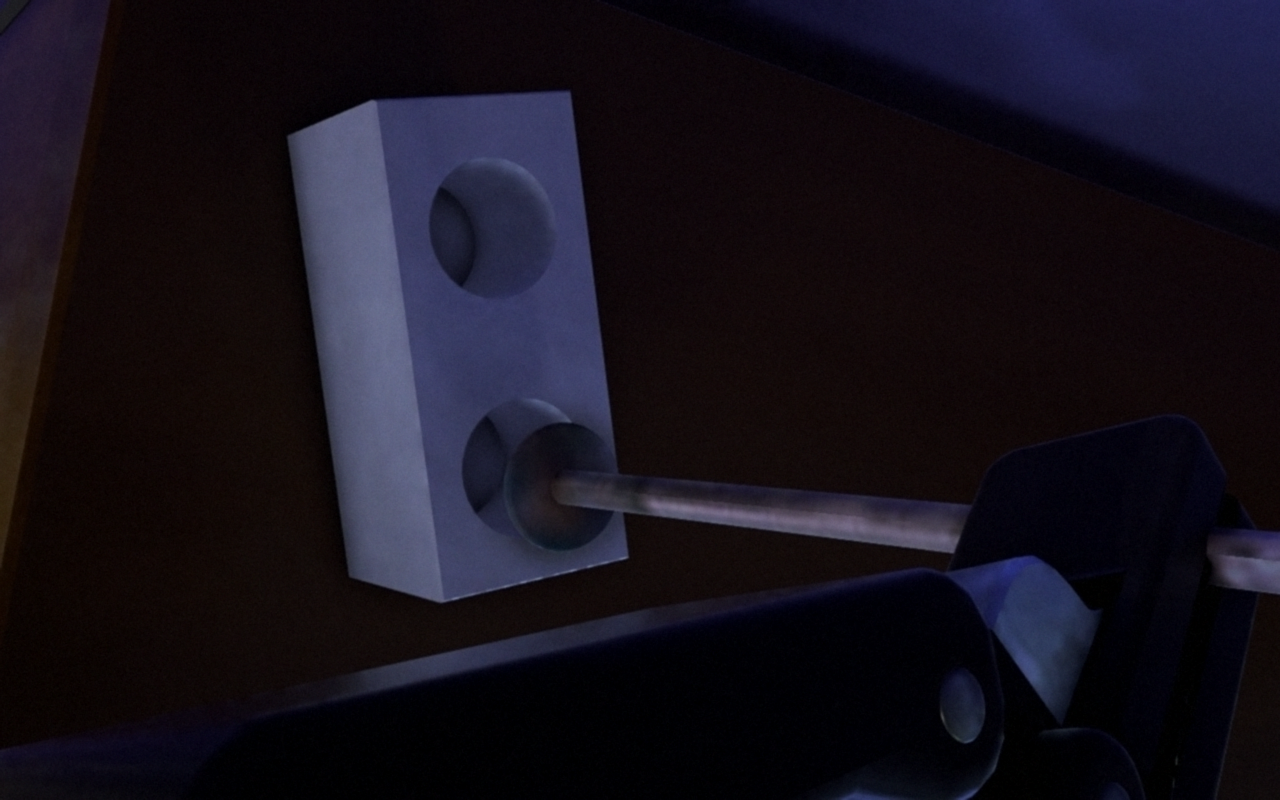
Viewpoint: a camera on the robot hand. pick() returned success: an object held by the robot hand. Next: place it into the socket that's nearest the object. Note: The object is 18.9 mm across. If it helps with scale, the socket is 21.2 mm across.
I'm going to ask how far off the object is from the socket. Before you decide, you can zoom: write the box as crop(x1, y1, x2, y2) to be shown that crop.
crop(400, 140, 990, 730)
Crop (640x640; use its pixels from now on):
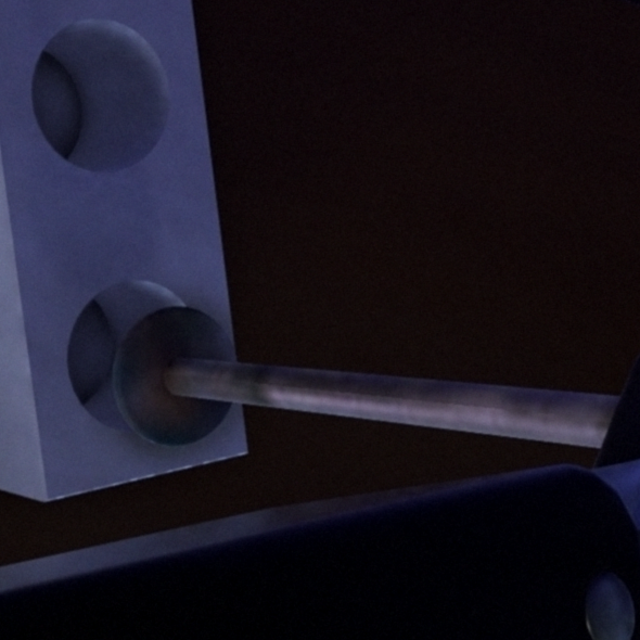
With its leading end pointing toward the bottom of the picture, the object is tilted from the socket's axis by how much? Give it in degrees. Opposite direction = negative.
0.2
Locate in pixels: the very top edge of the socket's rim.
(144, 280)
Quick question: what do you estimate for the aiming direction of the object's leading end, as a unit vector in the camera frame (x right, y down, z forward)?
[-0.55, -0.01, 0.84]
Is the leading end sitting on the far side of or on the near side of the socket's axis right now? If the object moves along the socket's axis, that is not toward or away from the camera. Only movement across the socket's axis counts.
far side
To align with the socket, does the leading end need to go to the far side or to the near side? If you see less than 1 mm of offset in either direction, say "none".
near side
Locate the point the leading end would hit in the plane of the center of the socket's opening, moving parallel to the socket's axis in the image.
(142, 372)
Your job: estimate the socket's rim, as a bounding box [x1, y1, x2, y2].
[67, 280, 202, 431]
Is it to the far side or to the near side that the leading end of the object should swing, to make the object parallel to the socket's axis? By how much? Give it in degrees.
1.4° to the far side
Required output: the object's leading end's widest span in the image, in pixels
139
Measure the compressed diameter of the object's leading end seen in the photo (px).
120
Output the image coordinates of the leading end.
(172, 375)
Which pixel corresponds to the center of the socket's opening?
(136, 356)
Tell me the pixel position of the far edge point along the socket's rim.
(201, 363)
